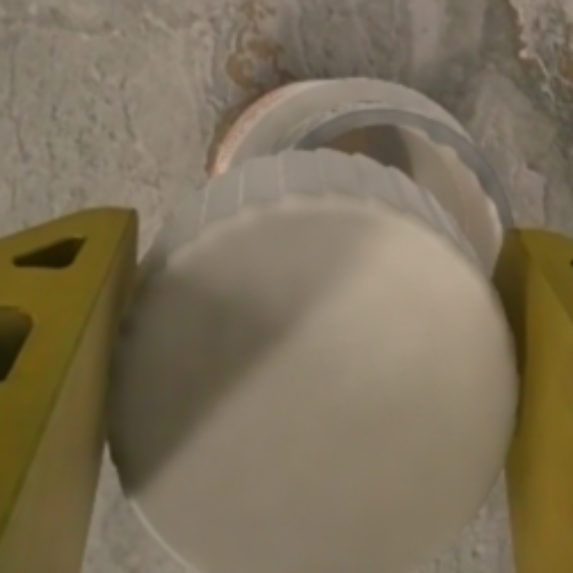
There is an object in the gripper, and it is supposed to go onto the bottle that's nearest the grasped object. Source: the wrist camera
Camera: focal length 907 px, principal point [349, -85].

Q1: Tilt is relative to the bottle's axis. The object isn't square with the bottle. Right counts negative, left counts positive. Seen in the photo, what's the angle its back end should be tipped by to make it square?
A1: -3°
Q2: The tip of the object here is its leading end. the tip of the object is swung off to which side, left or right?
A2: right
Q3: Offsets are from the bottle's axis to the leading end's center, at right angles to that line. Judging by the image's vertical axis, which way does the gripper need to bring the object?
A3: Up
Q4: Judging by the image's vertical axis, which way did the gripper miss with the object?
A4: Down
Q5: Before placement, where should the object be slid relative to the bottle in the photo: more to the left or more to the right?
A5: It should be slid more to the right.
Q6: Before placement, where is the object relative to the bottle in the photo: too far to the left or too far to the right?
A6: It's too far to the left.
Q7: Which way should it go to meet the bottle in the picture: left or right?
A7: Right
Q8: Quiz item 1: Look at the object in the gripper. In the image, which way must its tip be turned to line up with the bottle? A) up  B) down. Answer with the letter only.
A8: B
